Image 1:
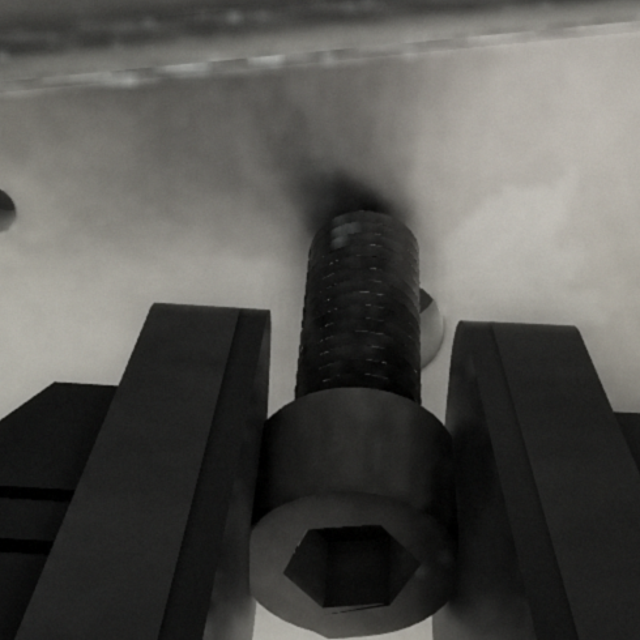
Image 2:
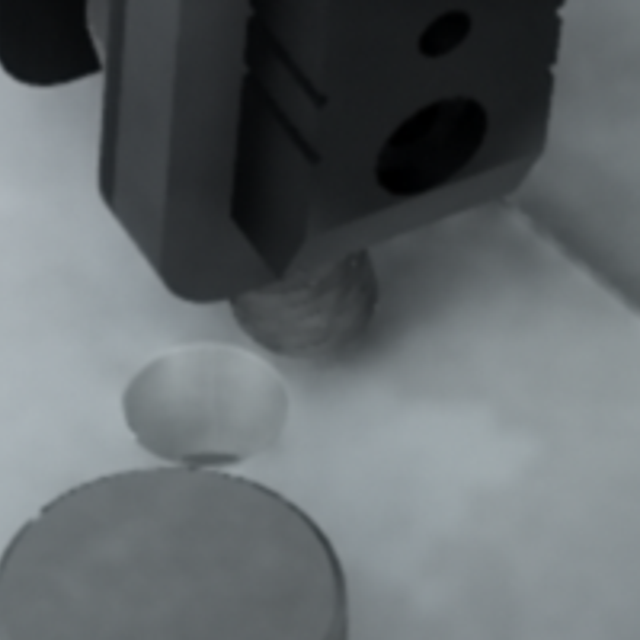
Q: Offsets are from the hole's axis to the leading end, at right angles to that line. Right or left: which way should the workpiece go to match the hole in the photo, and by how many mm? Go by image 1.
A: Right, 2 mm
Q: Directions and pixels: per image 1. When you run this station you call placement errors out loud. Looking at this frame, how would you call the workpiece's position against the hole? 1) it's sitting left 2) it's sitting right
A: 1
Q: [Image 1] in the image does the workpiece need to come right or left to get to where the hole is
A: right
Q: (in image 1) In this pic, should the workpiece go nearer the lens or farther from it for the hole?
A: Farther
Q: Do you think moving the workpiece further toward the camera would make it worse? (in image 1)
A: Yes
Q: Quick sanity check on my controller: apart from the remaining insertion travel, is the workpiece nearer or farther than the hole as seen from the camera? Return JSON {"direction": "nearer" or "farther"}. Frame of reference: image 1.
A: {"direction": "nearer"}
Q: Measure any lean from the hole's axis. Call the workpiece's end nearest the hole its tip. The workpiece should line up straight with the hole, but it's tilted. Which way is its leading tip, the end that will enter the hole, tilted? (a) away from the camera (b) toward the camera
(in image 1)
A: b
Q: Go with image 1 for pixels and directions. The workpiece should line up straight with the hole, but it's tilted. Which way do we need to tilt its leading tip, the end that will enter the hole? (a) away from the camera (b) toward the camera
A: a
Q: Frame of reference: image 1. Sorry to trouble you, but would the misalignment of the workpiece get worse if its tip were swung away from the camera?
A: No
